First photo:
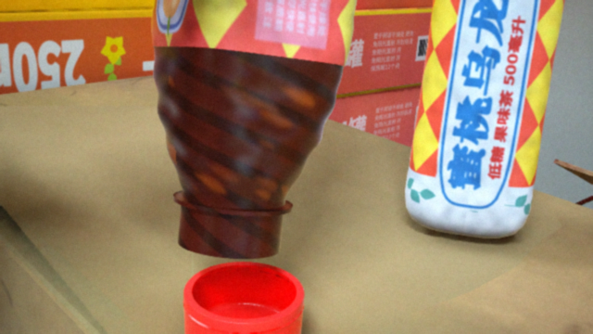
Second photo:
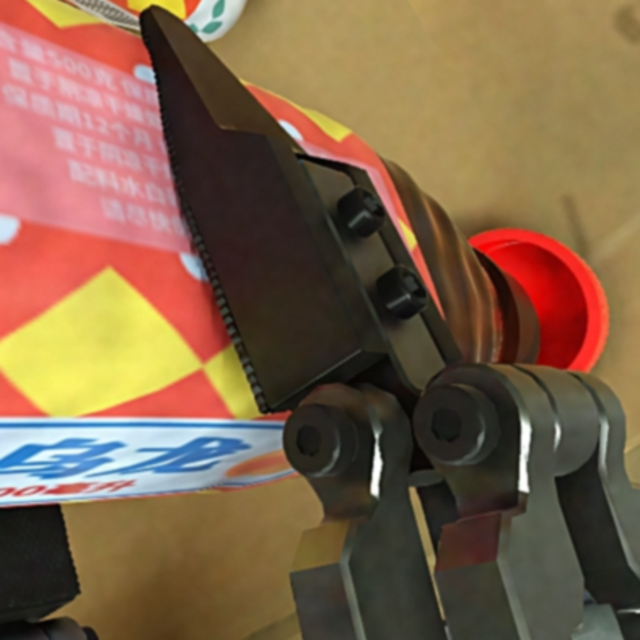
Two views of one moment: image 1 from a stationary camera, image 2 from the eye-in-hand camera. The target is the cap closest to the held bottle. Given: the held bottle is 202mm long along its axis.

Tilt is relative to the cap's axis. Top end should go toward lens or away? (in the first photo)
toward
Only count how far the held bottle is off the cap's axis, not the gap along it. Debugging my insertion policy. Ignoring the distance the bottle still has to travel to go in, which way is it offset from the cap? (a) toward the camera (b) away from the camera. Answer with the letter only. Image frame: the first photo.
b
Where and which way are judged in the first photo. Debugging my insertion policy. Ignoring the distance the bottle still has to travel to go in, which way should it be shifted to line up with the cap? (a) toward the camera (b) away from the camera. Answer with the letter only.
a
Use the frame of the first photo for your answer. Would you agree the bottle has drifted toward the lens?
No
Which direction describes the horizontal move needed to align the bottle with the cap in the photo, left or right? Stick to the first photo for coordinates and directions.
Right
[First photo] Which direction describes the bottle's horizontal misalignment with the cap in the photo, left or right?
Left
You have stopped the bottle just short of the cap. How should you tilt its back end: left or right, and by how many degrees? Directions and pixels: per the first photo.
Left, 4°
